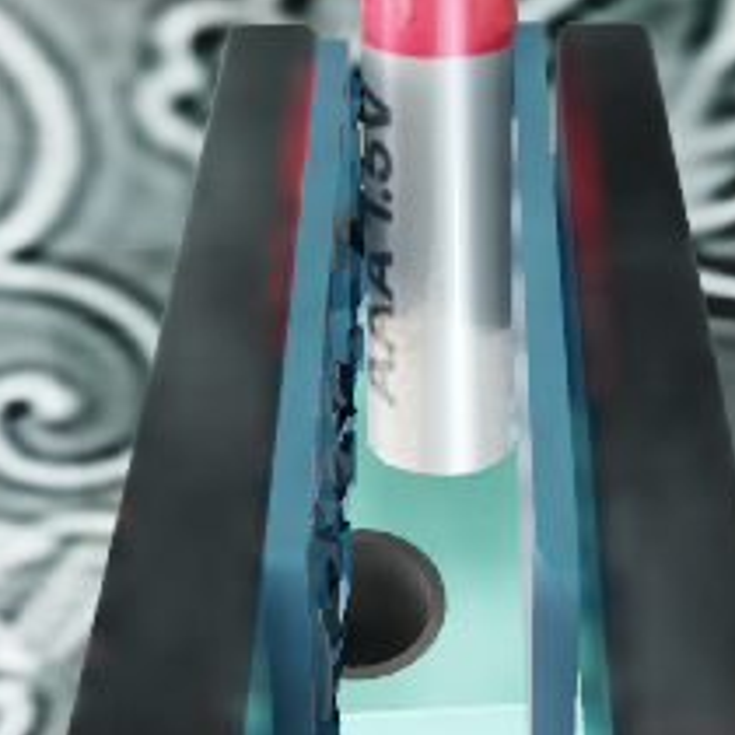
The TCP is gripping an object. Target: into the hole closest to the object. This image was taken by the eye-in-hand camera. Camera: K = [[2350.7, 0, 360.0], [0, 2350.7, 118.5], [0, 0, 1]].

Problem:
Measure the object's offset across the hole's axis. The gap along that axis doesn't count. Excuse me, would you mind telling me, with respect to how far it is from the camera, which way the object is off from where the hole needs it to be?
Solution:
Too near the camera

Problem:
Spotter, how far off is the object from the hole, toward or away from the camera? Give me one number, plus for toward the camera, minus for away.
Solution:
+1 mm

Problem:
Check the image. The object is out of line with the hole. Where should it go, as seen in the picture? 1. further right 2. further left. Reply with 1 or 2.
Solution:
2

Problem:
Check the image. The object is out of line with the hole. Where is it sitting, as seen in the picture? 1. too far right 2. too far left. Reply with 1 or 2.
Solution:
1

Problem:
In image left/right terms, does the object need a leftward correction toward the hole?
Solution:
Yes

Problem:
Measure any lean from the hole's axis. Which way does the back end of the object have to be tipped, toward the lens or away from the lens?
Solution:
Toward the lens

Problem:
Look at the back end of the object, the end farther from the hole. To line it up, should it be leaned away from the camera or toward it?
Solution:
Toward it
